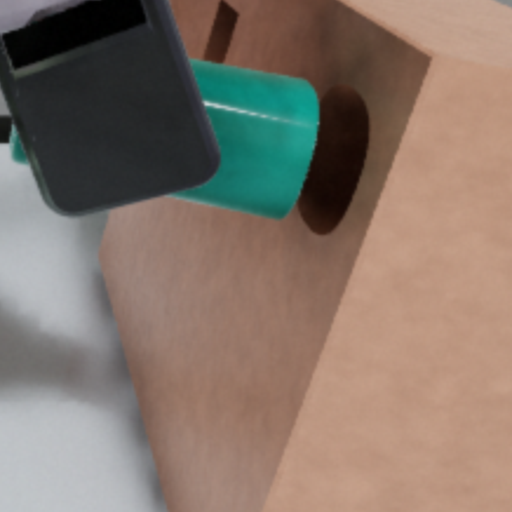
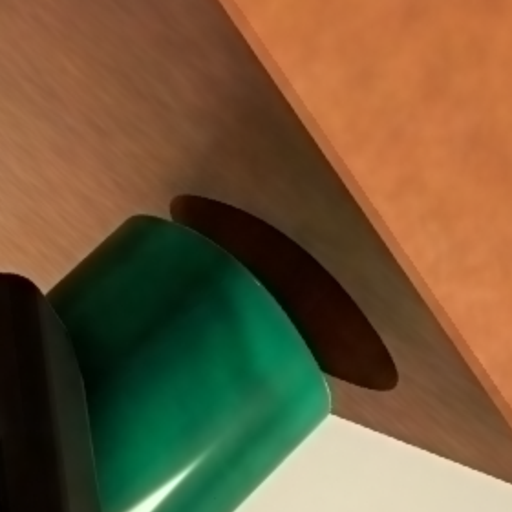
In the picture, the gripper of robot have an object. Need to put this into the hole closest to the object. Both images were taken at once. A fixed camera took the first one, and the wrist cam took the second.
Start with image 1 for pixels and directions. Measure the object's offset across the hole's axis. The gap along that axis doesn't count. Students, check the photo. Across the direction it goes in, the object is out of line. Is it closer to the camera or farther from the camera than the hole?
Farther

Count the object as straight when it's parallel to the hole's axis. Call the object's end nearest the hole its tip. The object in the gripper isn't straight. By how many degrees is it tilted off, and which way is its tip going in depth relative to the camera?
5°, tip toward the camera

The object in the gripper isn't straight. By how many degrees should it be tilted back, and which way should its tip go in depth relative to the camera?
5°, tip away from the camera

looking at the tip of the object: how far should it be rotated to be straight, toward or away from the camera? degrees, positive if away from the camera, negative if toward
+5°
